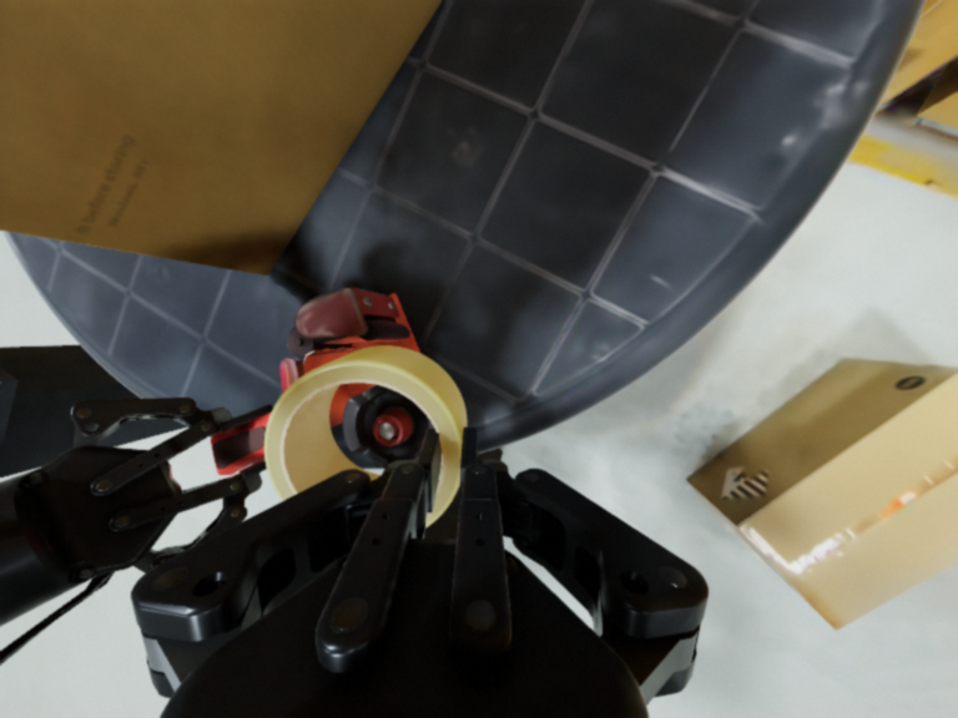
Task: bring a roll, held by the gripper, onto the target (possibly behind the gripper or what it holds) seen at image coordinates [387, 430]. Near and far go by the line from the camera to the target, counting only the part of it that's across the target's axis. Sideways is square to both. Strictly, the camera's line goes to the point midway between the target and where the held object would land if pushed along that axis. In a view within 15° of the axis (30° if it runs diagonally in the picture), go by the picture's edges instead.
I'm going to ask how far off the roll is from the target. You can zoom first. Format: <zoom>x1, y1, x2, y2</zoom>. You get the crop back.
<zoom>310, 330, 540, 560</zoom>
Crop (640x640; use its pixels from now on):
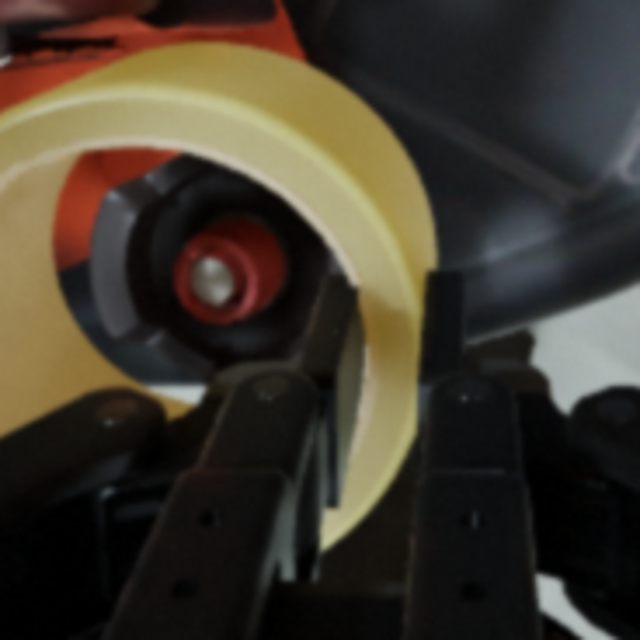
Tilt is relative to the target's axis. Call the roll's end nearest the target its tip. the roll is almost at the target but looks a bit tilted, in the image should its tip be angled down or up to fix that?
its tip should be angled down.
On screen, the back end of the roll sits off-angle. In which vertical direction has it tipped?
Down
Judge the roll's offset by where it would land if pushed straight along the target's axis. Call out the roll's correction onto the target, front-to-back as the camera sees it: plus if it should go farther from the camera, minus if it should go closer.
+11.0 mm
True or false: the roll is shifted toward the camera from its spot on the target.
True
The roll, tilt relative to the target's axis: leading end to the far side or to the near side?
Far side
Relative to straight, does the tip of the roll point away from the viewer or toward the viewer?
away
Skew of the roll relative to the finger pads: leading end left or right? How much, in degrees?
0°
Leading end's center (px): (221, 254)
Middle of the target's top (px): (215, 280)
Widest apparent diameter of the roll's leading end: 433 px
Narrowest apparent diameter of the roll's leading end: 400 px
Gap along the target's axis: 10.3 mm
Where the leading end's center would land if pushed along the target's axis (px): (241, 242)
